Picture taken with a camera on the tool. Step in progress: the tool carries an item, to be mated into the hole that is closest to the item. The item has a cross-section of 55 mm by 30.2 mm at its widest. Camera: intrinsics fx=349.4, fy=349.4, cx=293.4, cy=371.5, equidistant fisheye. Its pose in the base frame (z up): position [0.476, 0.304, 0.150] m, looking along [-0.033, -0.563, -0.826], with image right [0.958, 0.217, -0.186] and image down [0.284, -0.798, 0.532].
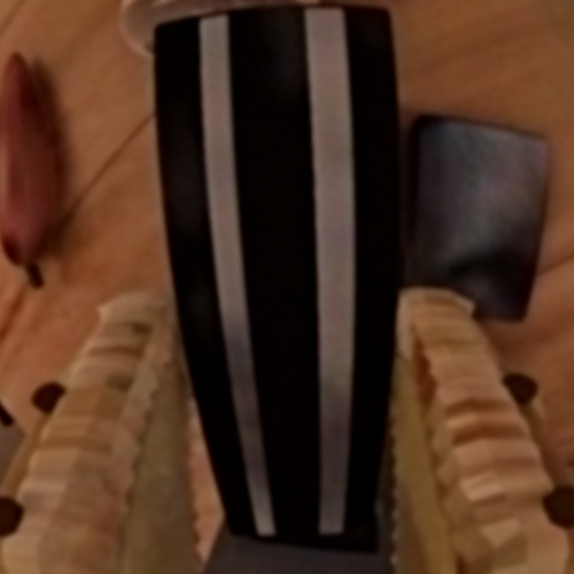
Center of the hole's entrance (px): (315, 516)
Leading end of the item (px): (299, 508)
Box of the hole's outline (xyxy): [241, 481, 382, 554]
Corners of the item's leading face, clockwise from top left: (238, 484), (360, 480), (370, 533), (230, 537)
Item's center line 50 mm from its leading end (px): (294, 410)
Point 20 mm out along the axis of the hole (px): (315, 487)
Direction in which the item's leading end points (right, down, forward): [0.05, 0.88, 0.47]
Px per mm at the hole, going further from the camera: 1.9
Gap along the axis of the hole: 4 mm
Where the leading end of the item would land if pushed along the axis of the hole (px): (300, 513)
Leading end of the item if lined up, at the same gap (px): (315, 511)
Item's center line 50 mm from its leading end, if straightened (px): (294, 417)
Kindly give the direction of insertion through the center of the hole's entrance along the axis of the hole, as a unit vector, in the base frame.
[0.26, -0.96, 0.00]
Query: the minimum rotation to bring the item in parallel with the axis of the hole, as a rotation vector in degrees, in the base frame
[4, 1, -1]
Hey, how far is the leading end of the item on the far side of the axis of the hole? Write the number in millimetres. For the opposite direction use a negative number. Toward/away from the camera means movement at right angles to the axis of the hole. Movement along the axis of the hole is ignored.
+2
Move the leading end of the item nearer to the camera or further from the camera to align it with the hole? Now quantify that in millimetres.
Nearer, 2 mm
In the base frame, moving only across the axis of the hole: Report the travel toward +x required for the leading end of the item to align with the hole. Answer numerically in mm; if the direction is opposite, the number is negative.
+6
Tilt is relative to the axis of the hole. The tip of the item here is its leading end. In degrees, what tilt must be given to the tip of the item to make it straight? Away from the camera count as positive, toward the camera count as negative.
+4°
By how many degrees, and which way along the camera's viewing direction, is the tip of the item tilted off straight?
4° toward the camera
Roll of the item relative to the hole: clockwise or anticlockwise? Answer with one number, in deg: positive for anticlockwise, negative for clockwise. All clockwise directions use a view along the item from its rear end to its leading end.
+11
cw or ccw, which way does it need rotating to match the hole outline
cw
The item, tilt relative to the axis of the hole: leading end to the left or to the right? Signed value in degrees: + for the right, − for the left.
0
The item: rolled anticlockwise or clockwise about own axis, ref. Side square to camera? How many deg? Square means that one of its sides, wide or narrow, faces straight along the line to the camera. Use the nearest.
Clockwise, 2 degrees
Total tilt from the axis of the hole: 4 degrees
